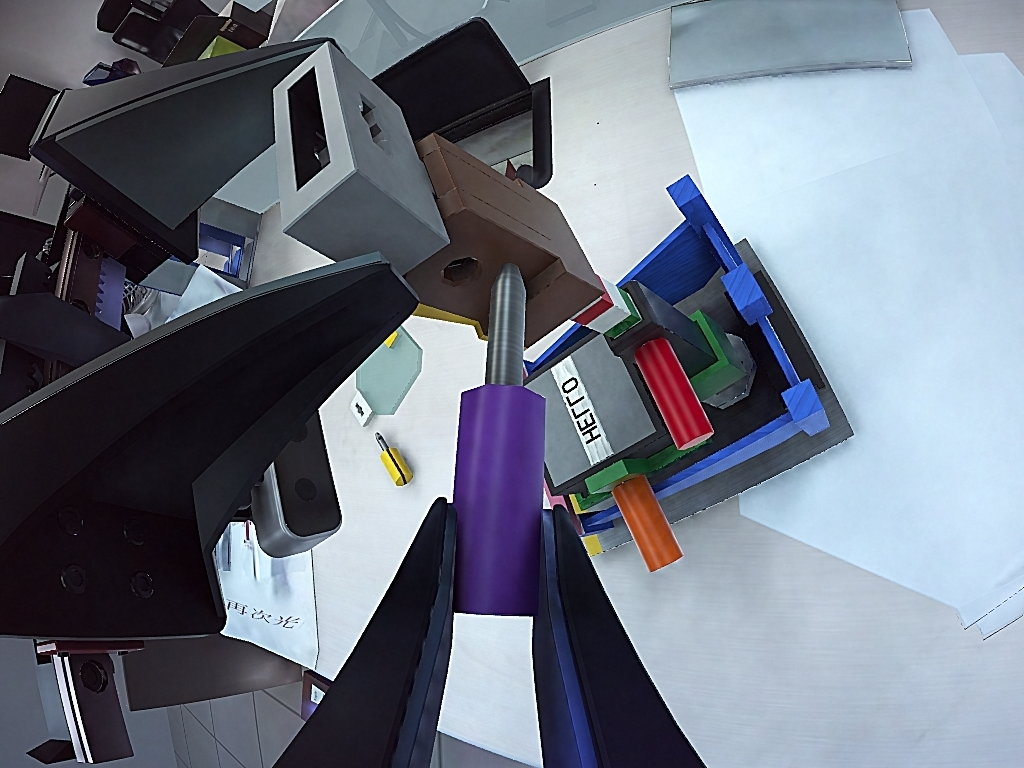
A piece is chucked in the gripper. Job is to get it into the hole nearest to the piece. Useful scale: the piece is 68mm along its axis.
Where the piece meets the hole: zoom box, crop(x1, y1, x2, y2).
crop(380, 190, 620, 430)
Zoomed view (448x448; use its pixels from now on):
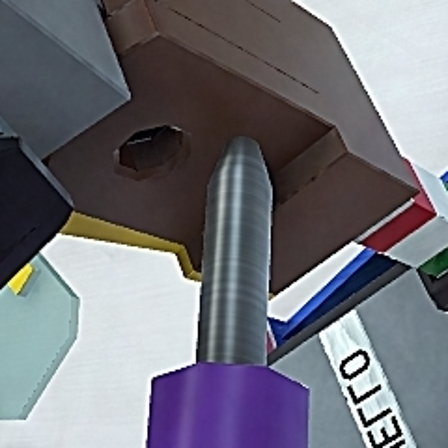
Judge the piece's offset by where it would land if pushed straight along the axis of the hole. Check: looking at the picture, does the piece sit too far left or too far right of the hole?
Too far right
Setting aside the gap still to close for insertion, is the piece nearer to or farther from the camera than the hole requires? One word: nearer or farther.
farther
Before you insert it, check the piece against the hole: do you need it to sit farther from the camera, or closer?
Closer
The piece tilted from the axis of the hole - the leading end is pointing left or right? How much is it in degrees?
right, 21°
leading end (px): (242, 144)
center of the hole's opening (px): (152, 153)
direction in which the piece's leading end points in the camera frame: [0.04, -0.91, 0.41]
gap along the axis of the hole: 2 mm
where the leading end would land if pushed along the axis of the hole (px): (235, 129)
